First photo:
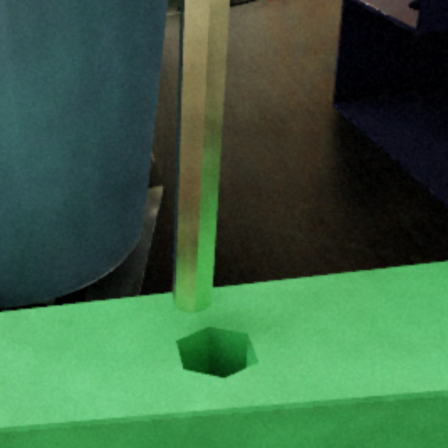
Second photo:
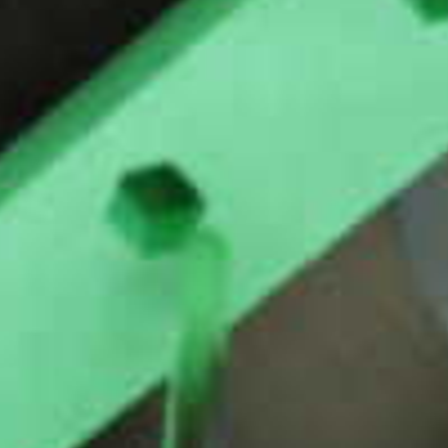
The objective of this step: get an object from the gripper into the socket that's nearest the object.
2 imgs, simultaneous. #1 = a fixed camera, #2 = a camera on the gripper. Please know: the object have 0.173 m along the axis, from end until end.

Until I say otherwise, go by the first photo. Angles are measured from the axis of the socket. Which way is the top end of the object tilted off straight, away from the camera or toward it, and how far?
Away from the camera, 3 degrees
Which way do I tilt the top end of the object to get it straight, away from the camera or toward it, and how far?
Toward the camera, 3 degrees
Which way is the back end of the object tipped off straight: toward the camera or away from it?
The back end is tipped away from the camera.
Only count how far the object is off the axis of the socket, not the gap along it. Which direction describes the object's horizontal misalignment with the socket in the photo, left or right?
Left
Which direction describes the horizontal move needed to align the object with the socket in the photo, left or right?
Right
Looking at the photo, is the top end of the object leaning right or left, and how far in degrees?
Right, 4°
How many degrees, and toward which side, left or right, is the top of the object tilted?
4 degrees, right
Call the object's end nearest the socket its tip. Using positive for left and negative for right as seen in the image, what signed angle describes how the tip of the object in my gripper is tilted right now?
4°
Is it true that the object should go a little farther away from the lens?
No
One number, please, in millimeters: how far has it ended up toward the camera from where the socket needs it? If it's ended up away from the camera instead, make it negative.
-4.3 mm
